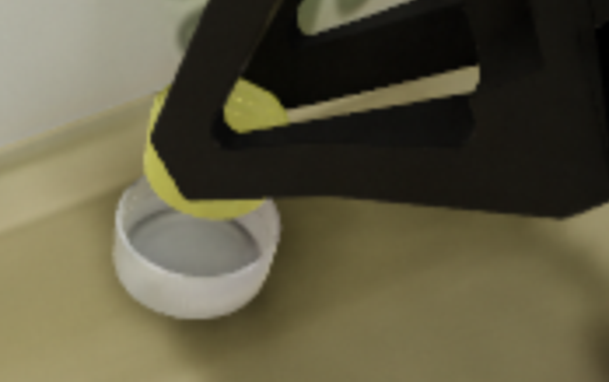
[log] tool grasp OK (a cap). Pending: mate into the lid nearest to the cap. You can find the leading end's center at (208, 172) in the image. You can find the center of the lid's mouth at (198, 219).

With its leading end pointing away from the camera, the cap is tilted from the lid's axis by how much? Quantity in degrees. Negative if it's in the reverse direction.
1
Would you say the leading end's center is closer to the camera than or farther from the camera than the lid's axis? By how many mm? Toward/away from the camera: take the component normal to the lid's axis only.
0.2 mm closer
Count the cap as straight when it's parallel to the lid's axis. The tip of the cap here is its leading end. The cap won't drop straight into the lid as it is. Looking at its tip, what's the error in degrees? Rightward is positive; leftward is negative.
-3°
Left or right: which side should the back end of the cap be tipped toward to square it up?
Left
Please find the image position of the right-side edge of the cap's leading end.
(272, 185)
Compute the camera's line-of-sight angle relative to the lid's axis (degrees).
54
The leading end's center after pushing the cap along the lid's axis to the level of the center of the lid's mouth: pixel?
(199, 219)
